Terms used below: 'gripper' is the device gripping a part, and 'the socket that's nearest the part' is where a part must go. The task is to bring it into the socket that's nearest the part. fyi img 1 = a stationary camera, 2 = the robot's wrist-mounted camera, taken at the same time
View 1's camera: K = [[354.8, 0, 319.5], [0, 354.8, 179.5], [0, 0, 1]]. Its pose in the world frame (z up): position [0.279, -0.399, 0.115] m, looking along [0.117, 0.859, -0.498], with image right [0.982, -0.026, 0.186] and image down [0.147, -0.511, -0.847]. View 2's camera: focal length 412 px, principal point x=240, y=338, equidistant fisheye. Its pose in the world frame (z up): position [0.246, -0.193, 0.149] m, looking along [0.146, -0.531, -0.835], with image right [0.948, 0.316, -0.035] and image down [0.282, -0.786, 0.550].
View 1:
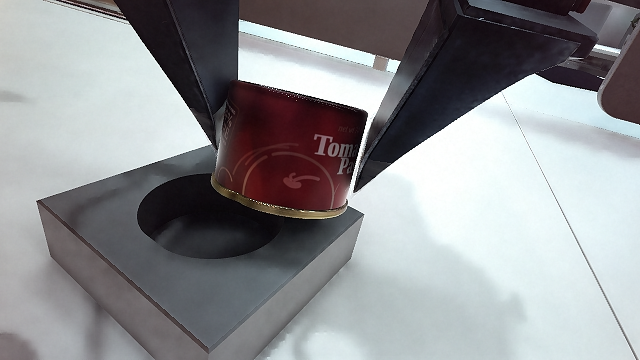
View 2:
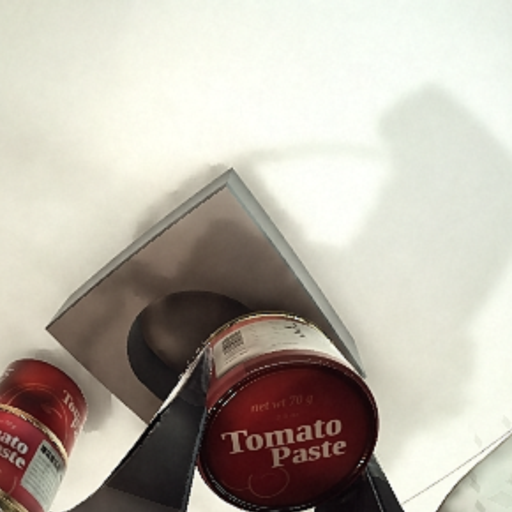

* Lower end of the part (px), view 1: x=280, y=192
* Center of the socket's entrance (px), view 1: x=215, y=209
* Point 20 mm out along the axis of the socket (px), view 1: x=217, y=165
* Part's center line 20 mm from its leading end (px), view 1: x=290, y=143
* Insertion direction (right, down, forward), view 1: [-0.19, 0.85, 0.50]
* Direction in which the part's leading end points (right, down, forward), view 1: [-0.23, 0.95, 0.24]
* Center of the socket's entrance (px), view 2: x=199, y=358
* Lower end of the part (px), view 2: x=266, y=384
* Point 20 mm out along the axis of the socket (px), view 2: x=193, y=394
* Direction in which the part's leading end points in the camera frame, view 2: [-0.11, -0.33, 0.94]
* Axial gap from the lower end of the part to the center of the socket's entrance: 9.8 mm
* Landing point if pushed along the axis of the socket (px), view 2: x=266, y=368
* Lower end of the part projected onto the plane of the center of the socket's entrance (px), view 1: x=277, y=211
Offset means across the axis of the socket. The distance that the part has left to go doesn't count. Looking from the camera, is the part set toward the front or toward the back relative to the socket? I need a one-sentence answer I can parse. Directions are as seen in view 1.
It is set toward the back.
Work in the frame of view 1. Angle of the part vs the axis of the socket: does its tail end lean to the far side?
Yes
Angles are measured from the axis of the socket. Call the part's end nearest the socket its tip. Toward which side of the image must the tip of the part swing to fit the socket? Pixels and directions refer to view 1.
Right
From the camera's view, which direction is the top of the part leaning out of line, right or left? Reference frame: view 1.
Right
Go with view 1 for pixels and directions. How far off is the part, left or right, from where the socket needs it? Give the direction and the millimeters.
24.7 mm right
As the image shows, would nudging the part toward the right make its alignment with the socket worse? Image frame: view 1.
Yes
